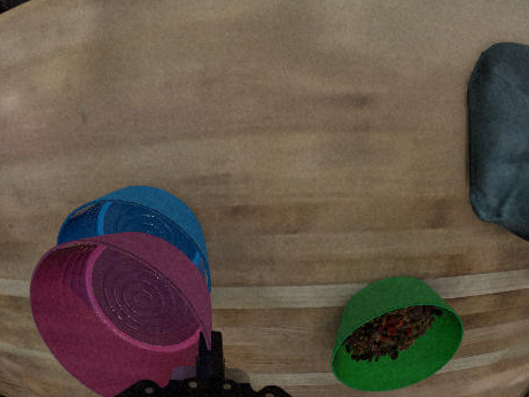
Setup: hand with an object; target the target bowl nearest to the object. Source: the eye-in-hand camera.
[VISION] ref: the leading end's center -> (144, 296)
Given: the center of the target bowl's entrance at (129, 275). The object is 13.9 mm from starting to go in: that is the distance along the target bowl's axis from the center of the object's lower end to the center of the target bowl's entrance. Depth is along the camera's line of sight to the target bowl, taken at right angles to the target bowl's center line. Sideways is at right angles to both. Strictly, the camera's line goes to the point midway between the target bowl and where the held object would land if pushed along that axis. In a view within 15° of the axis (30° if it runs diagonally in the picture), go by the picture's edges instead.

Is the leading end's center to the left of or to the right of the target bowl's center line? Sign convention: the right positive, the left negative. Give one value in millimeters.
16.2

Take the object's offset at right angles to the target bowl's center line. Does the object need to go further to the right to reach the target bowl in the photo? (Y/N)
N

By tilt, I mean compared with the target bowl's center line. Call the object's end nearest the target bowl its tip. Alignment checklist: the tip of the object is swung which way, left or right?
right

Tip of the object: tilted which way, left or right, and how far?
10° to the right

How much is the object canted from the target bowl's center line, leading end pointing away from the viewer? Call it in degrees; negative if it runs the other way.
7

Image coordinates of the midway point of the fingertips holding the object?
(209, 343)

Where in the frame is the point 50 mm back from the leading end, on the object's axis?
(109, 340)

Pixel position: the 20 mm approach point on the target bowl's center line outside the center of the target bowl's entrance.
(119, 293)

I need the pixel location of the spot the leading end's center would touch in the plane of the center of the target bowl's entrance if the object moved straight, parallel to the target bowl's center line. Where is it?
(150, 283)
